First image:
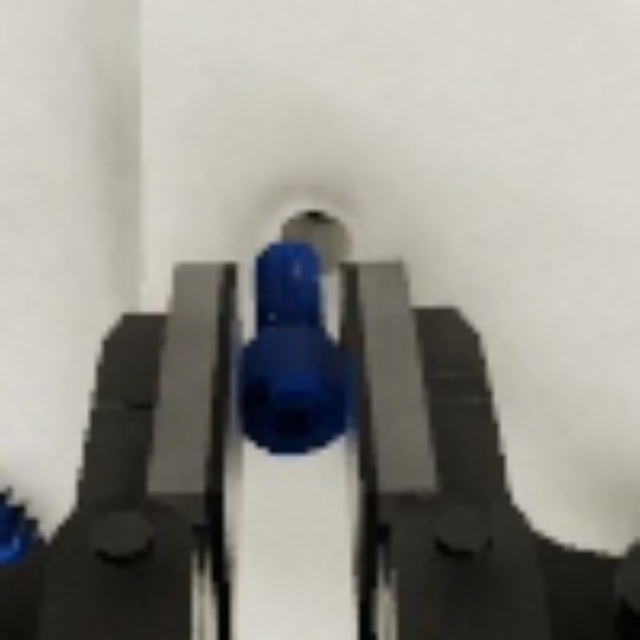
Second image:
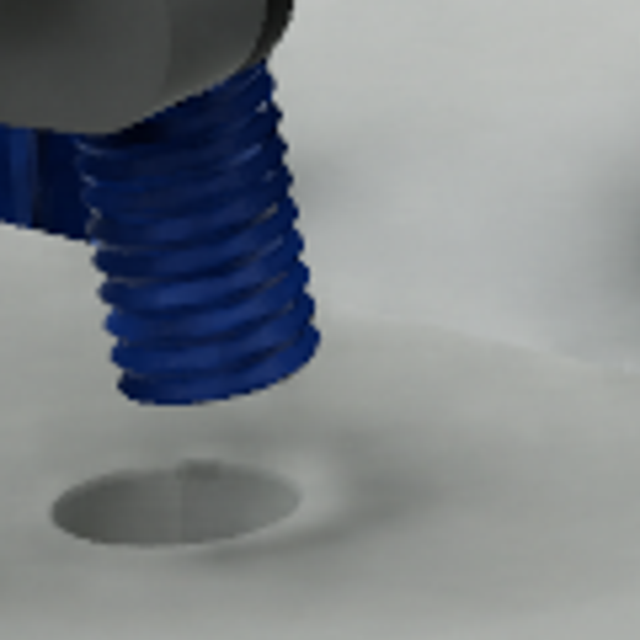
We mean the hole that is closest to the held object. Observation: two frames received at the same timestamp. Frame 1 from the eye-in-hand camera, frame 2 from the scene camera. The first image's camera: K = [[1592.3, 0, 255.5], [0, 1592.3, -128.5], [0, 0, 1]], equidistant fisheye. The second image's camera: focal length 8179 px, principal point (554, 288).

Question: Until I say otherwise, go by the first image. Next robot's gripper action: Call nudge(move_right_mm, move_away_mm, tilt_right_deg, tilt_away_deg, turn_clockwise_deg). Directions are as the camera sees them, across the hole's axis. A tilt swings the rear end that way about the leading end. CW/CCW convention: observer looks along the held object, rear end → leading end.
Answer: nudge(2.9, -0.4, -5, -3, 0)
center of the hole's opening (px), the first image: (313, 245)
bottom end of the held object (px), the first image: (287, 265)
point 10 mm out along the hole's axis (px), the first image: (309, 291)
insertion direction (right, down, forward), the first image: [0.07, -0.31, 0.95]
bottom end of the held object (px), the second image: (218, 366)
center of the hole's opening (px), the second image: (176, 499)
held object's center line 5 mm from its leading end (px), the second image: (195, 239)
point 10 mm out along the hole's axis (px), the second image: (156, 240)
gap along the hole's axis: 4.3 mm
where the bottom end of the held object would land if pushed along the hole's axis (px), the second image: (227, 475)
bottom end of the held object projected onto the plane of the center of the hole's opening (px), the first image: (289, 246)
